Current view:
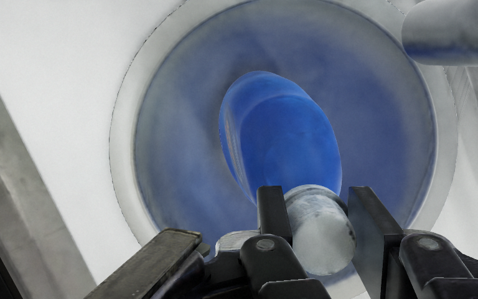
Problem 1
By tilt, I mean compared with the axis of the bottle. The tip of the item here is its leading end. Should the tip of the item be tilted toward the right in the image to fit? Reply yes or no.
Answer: no

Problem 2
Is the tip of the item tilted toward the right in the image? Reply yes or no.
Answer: yes

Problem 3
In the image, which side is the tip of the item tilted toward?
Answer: Right

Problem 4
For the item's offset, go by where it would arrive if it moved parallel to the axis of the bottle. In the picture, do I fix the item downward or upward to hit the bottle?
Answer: Fix it upward in the picture.

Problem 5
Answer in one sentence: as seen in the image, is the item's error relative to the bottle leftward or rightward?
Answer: Its error is leftward.

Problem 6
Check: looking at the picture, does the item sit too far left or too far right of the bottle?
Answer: Too far left

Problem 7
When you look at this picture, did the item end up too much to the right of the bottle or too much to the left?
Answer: left

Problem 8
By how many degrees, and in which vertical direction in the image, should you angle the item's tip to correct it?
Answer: 3° up
